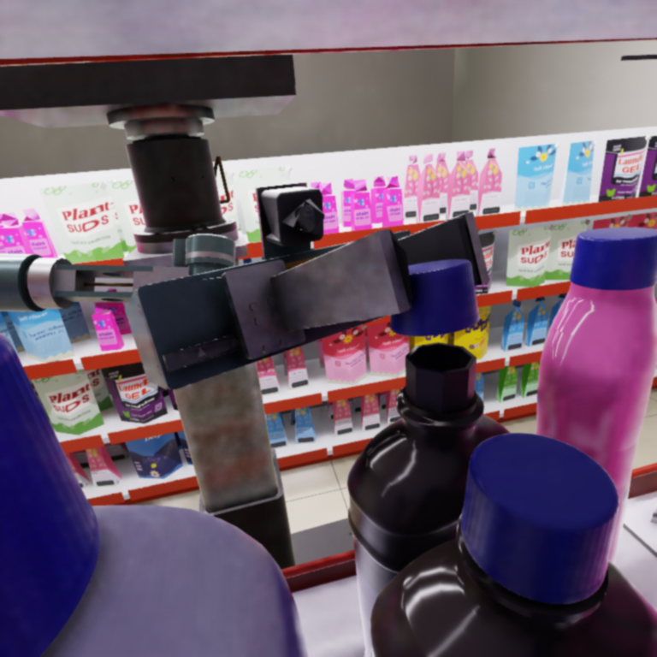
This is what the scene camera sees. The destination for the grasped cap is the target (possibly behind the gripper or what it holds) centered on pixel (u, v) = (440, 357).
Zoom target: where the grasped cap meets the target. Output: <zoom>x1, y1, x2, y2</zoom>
<zoom>360, 230, 530, 400</zoom>
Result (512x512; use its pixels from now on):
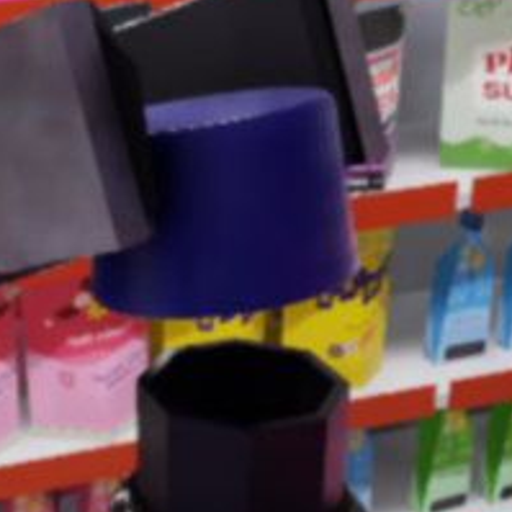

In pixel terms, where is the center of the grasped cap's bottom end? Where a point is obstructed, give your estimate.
[222, 280]

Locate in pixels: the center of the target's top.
[242, 381]

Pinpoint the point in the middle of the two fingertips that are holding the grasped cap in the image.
[230, 87]

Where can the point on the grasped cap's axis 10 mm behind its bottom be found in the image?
[211, 192]

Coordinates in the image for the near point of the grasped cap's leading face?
[217, 318]

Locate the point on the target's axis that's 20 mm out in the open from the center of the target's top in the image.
[248, 213]

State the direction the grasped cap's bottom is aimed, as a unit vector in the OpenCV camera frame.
[0.18, 0.96, 0.23]

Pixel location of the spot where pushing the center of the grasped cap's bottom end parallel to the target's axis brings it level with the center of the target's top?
[220, 373]

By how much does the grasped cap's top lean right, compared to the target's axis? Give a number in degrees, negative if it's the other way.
-8.2

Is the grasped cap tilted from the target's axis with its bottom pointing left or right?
right

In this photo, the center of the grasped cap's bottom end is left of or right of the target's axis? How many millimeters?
left, 2.5 mm

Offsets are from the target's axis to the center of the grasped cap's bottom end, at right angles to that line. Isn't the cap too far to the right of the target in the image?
No

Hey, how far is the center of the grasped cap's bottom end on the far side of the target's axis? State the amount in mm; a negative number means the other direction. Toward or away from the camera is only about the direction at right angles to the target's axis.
1.7

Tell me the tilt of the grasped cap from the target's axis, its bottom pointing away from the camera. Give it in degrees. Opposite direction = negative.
-7.1

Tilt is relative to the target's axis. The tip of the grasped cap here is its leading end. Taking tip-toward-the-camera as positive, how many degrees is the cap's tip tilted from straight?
7.1 degrees

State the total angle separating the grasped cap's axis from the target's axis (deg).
10.8°
